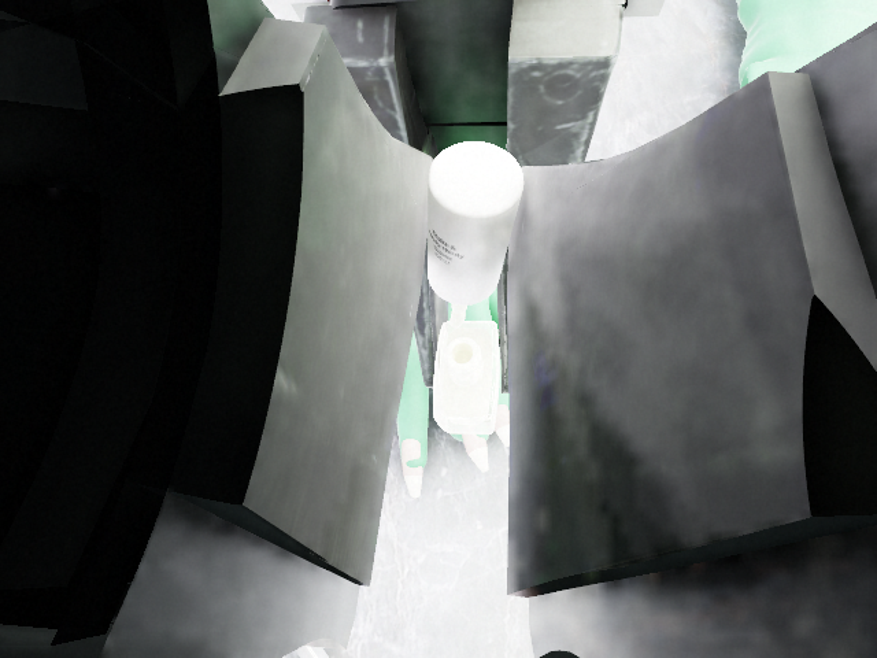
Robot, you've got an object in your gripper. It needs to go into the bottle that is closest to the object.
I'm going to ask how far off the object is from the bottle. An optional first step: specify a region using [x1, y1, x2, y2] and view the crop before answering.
[380, 270, 540, 430]
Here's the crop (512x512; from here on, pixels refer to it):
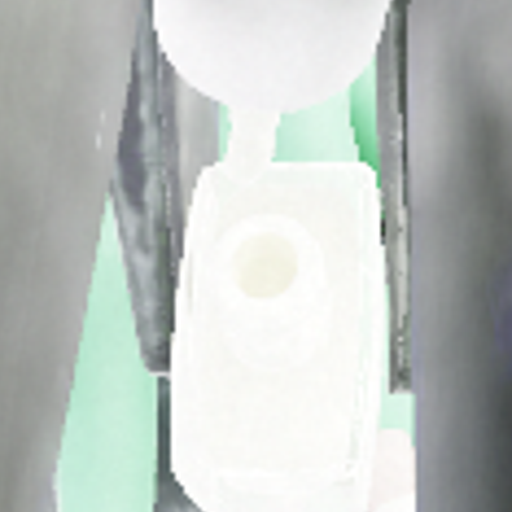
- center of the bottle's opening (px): (264, 264)
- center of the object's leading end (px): (246, 174)
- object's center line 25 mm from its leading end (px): (266, 26)
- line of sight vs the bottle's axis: 22°
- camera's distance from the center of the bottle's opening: 15.1 cm
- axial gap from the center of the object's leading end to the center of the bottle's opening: 2.1 cm
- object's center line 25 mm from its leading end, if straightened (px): (217, 23)
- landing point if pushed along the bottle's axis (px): (264, 267)
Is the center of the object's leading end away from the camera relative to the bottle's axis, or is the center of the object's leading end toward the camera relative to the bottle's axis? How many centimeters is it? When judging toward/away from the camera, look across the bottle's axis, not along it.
0.0 cm
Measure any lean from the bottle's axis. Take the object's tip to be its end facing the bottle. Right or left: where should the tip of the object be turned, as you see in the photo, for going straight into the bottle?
right
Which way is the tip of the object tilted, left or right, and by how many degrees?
Left, 7 degrees
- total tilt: 8°
